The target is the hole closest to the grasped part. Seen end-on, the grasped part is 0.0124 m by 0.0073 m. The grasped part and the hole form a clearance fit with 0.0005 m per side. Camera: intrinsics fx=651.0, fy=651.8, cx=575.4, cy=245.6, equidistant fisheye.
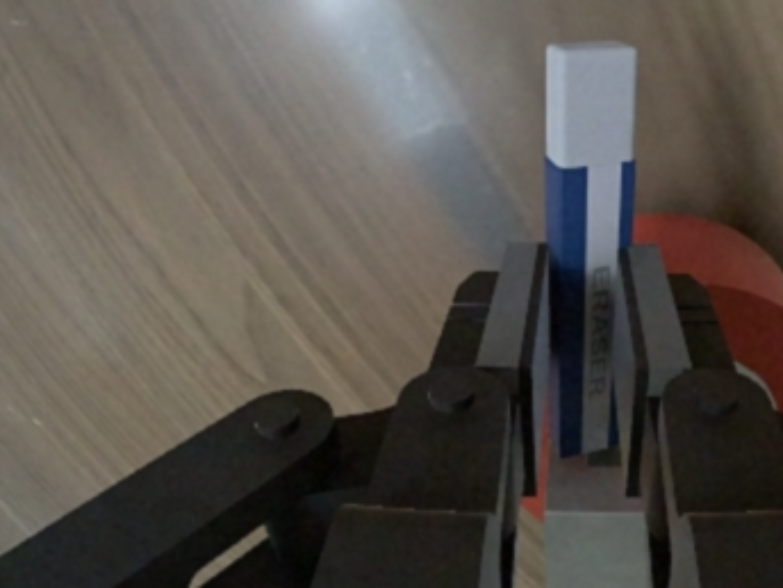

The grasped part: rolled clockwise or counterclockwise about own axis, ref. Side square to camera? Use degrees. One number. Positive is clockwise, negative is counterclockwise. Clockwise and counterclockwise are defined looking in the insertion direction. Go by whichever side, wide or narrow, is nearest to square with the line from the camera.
-22

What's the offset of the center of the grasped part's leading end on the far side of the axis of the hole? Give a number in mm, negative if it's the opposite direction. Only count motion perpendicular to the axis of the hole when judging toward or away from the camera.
0.1

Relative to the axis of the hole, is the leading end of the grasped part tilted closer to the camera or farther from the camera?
Farther

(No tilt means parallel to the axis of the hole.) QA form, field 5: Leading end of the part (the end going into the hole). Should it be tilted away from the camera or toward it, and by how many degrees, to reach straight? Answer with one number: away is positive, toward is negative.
-2°

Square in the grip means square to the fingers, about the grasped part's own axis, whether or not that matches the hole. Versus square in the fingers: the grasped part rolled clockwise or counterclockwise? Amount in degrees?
Counterclockwise, 21°

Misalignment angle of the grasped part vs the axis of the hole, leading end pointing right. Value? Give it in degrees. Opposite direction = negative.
0

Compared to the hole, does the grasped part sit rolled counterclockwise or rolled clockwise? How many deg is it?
Counterclockwise, 22°

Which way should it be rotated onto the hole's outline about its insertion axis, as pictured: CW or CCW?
CW

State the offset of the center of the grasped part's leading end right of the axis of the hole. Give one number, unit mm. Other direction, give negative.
-7.2

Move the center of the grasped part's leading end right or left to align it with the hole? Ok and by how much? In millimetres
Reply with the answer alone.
Right, 7.2 mm
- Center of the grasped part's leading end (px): (583, 441)
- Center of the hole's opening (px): (619, 452)
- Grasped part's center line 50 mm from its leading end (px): (589, 205)
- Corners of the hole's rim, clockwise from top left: (586, 438), (651, 438), (654, 466), (585, 466)
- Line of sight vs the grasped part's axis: 46°
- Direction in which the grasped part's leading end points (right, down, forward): [-0.01, 0.89, 0.45]
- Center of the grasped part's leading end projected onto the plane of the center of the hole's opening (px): (583, 450)
